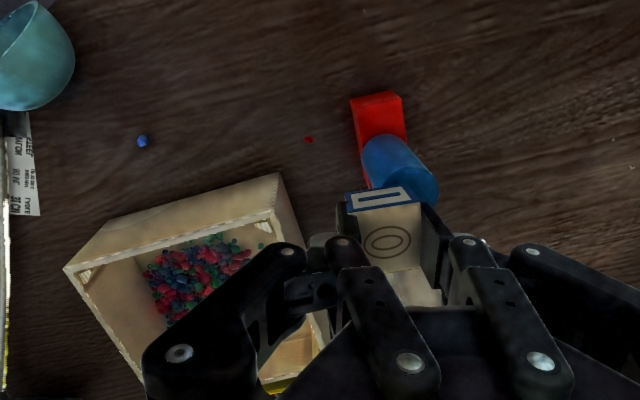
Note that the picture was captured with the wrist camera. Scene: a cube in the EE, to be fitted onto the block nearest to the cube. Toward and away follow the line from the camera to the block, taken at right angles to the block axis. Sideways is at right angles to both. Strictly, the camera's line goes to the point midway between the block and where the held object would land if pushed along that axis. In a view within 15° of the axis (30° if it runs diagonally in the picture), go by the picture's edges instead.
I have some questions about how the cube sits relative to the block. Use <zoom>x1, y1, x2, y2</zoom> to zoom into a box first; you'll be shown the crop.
<zoom>300, 120, 520, 340</zoom>
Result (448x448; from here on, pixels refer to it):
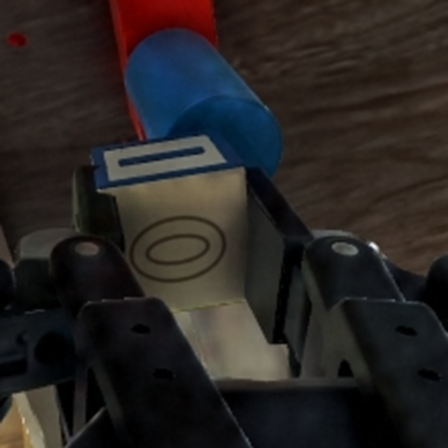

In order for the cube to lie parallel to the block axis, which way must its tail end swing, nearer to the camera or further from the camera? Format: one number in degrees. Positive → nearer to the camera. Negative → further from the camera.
-7.4

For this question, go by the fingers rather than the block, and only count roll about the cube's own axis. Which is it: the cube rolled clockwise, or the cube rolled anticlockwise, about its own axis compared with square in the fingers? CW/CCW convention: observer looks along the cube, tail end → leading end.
anticlockwise

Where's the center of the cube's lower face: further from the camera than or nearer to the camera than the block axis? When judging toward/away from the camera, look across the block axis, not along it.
further

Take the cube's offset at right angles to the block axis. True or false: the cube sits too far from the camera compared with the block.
True
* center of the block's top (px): [222, 154]
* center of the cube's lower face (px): [158, 199]
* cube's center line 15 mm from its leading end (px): [169, 223]
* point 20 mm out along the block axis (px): [246, 193]
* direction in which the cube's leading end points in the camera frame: [-0.02, -0.30, 0.95]
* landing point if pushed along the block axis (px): [155, 190]
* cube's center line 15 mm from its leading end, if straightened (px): [171, 231]
